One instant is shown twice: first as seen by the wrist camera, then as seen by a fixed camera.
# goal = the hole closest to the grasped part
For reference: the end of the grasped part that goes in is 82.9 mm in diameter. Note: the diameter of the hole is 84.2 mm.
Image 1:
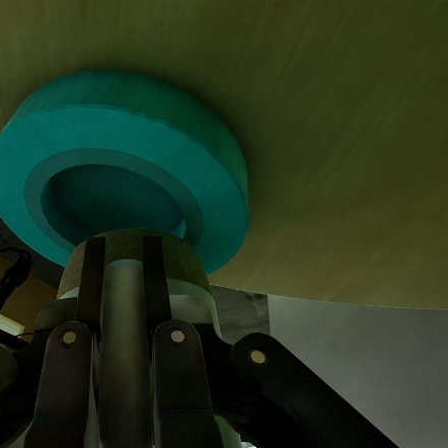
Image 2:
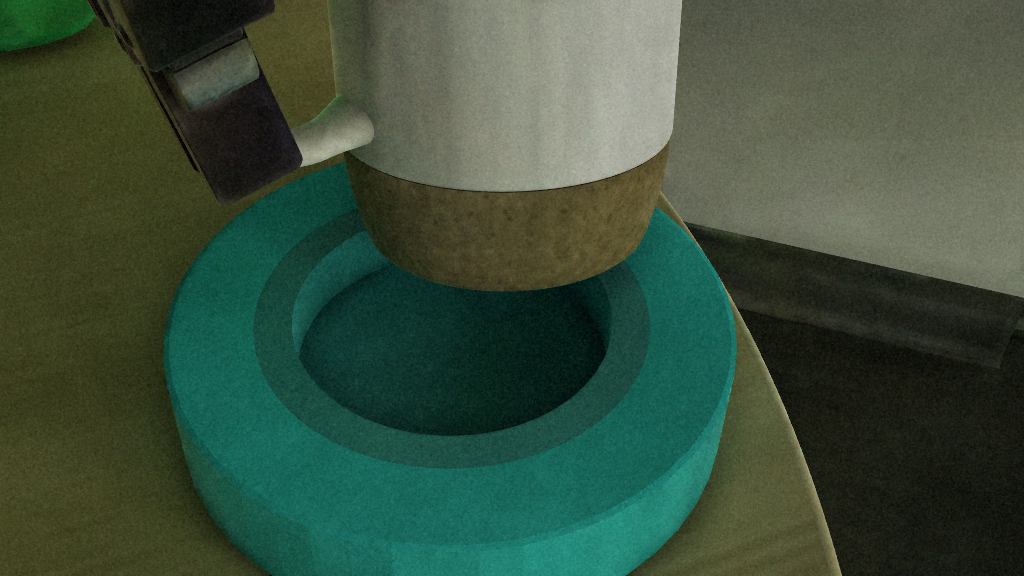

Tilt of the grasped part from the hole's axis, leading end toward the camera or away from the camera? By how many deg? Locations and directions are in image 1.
Toward, 2 deg

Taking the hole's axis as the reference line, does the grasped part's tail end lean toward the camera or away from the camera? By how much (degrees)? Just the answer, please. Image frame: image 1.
Away, 2 deg

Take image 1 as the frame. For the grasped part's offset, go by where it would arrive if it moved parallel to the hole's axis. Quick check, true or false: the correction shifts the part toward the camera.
True

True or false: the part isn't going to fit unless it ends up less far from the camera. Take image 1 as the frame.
True

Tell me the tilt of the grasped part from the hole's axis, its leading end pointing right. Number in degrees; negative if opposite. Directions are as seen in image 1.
-13

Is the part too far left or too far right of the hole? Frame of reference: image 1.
right

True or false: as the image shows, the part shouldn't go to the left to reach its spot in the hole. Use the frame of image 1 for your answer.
False
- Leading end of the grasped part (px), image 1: (132, 260)
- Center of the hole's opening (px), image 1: (111, 219)
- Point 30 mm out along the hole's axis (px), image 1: (98, 263)
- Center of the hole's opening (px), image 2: (453, 312)
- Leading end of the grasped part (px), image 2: (507, 227)
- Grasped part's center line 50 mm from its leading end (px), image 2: (505, 50)
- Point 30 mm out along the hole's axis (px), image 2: (452, 225)
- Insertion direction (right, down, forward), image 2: [-0.03, 0.73, 0.68]
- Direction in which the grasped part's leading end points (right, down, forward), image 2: [0.01, 0.87, 0.49]
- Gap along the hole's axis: 9.8 mm
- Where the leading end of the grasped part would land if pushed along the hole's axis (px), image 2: (506, 254)
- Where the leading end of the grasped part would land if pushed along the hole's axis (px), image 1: (135, 247)
